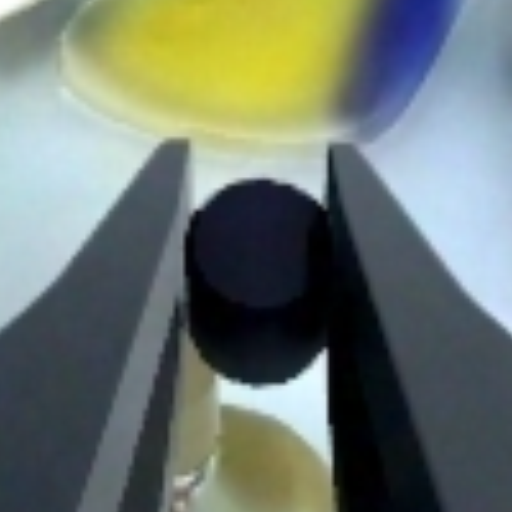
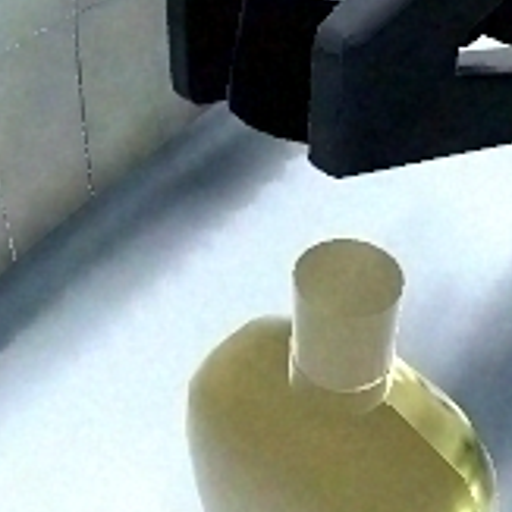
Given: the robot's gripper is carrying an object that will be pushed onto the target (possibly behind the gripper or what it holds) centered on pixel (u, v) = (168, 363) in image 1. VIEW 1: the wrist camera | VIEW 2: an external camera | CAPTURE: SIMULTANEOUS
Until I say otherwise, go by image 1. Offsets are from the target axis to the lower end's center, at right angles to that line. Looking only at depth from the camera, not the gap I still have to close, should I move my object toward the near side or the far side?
Toward the far side.
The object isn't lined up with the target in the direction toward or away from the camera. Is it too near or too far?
Too near
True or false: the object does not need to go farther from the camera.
False
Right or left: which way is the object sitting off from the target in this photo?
right
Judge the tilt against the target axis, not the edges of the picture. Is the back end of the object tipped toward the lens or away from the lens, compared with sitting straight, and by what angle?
Toward the lens, 11°
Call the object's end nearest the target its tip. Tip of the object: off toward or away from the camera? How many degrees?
Away, 11°
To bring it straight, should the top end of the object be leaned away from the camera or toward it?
Lean it 11 degrees away from the camera.
